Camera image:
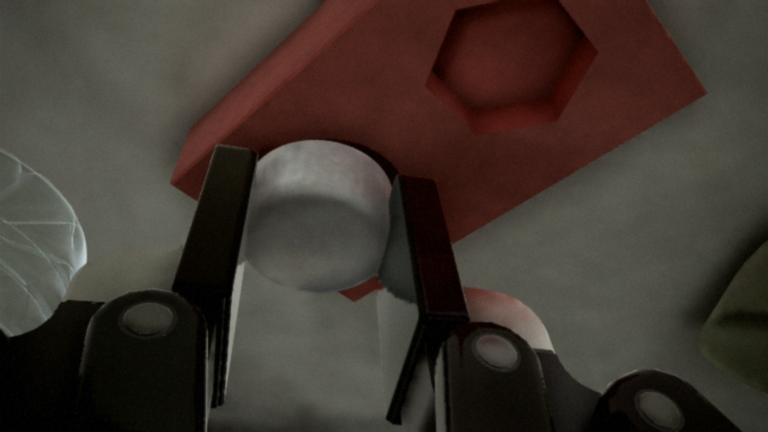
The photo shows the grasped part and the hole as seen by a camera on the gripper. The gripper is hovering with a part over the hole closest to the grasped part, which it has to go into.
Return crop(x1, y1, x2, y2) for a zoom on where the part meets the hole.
crop(180, 0, 540, 360)
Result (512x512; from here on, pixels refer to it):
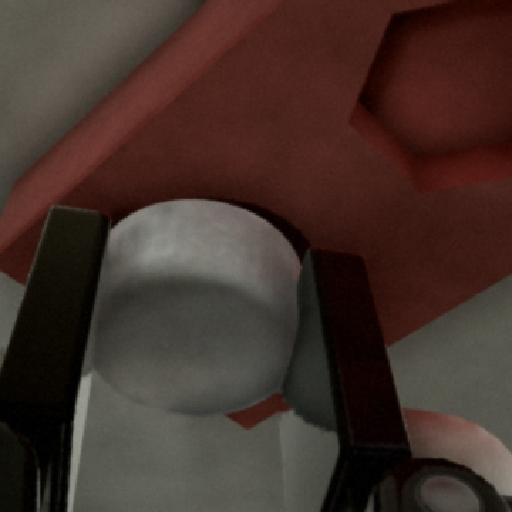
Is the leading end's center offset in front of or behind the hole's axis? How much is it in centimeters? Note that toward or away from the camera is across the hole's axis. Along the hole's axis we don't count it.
In front, 0.43 cm
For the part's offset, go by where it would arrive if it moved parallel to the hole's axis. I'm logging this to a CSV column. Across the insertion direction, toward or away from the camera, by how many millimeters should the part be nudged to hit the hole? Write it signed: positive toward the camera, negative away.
-4.3
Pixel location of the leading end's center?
(199, 281)
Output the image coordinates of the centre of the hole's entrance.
(217, 280)
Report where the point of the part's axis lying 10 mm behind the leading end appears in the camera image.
(193, 335)
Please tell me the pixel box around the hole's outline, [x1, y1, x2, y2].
[112, 197, 320, 350]
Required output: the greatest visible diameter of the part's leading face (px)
208 px
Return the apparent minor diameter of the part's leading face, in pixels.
151 px
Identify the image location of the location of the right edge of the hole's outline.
(319, 290)
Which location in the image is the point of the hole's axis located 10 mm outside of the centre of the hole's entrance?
(212, 331)
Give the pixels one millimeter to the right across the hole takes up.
7.2
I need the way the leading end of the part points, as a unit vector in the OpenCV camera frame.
[0.01, -0.70, 0.72]
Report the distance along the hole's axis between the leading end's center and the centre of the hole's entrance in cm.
0.52 cm
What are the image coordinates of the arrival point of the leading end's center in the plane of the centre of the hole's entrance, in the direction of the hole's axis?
(202, 255)
